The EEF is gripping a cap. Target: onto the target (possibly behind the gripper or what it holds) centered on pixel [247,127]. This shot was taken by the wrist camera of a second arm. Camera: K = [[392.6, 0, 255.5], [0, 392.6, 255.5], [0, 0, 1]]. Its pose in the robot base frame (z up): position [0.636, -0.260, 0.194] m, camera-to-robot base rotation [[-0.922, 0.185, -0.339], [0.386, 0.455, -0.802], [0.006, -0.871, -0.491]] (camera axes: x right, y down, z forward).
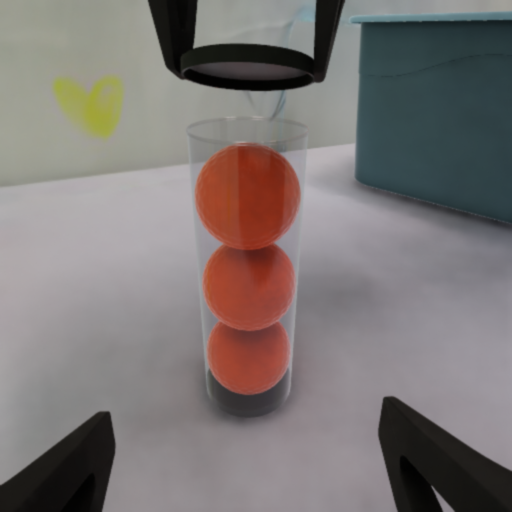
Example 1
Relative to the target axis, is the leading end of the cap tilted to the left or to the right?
left

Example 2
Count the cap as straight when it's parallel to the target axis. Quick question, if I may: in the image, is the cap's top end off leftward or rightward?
It is off 2° rightward.

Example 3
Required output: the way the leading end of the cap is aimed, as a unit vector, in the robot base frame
[0.14, 0.24, -0.96]

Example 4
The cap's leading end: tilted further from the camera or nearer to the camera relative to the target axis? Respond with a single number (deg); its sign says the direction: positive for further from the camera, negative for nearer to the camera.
-16

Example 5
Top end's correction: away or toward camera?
toward

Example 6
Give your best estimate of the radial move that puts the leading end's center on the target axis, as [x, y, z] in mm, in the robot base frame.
[0.2, -0.6, 0.0]

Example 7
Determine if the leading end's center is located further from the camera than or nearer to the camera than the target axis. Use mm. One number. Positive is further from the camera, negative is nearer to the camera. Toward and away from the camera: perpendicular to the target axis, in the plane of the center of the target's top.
0

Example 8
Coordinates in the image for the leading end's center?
(248, 78)

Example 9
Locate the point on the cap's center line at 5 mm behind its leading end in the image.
(249, 63)

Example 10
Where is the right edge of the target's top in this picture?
(309, 127)

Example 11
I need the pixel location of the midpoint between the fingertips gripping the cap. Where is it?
(247, 76)

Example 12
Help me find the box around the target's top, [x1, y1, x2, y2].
[185, 116, 309, 142]

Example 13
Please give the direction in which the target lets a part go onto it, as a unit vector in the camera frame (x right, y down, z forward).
[-0.01, 0.87, 0.49]

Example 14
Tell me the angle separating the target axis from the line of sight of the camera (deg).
79

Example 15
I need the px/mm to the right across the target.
2.7

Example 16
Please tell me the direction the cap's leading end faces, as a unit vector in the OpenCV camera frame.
[-0.04, 0.97, 0.23]

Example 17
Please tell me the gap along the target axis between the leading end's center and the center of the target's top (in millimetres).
17

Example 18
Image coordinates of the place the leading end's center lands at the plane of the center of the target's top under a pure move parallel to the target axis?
(248, 127)
